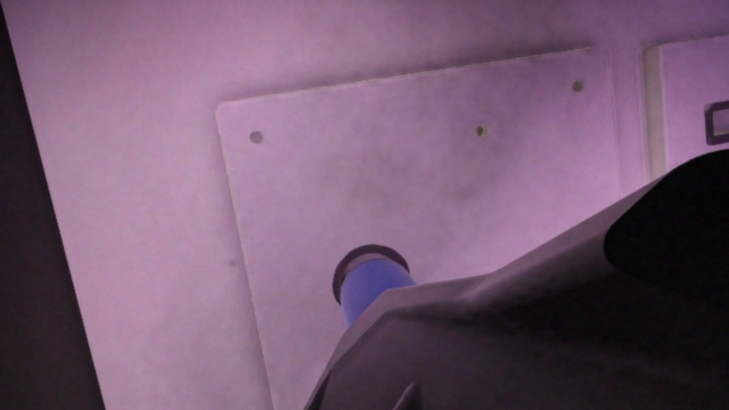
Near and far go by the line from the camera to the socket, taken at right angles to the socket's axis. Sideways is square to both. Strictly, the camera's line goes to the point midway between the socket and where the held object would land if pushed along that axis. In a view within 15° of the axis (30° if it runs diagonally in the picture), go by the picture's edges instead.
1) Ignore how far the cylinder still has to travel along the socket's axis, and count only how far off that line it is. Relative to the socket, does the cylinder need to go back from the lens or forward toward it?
Back from the lens, 8.3 mm.
